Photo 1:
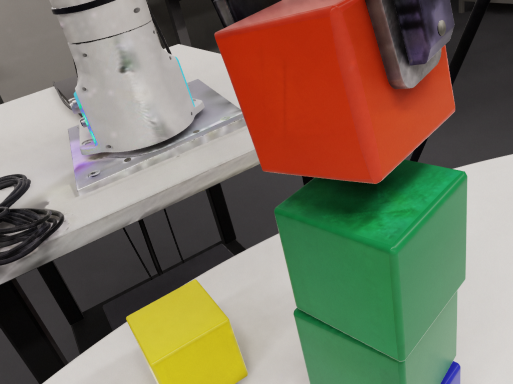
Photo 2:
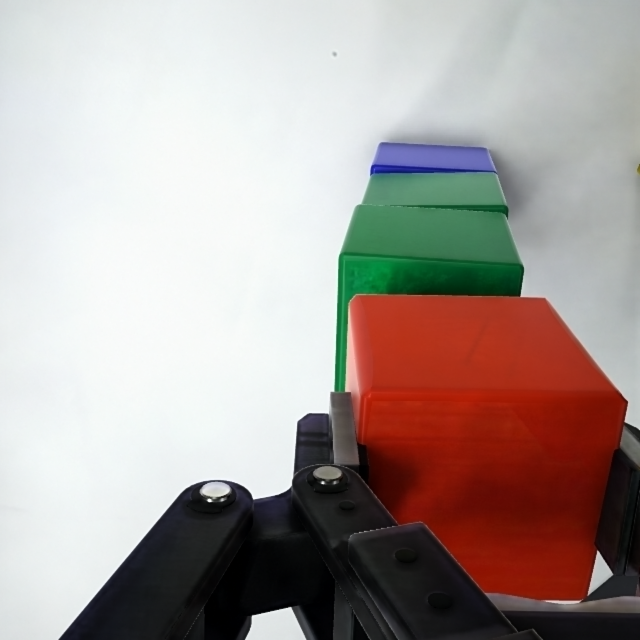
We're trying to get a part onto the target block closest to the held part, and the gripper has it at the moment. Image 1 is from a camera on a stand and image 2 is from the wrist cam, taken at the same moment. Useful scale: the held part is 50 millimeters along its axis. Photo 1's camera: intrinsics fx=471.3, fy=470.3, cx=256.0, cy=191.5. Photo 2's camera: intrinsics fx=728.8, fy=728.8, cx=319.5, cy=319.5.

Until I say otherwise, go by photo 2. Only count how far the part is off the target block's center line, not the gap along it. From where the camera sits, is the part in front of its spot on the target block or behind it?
behind

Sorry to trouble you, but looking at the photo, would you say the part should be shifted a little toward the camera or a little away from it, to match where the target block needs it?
toward

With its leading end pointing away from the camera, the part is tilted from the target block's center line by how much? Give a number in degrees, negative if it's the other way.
1

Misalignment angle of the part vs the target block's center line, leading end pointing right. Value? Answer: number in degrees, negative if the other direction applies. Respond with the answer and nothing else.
-8

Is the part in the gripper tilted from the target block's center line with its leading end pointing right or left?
Left

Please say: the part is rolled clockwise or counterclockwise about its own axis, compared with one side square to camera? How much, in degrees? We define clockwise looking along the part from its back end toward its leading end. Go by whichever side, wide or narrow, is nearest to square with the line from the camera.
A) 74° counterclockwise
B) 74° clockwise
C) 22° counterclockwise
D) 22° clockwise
D

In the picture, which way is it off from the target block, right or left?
right

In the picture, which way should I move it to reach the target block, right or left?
left
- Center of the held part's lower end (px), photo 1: (356, 143)
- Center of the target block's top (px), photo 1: (367, 189)
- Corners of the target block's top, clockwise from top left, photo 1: (270, 208), (350, 147), (469, 170), (393, 251)
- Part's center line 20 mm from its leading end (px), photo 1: (341, 88)
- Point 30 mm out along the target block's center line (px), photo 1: (359, 110)
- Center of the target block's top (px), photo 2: (423, 343)
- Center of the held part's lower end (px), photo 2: (441, 383)
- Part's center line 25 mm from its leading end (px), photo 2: (459, 435)
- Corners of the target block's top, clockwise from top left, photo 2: (338, 253), (526, 265), (502, 427), (333, 412)
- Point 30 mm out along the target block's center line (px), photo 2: (423, 398)
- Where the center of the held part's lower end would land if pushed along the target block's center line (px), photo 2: (440, 354)
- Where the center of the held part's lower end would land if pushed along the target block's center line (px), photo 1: (361, 182)

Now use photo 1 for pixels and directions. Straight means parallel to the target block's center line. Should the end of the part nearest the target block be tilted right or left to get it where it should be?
left
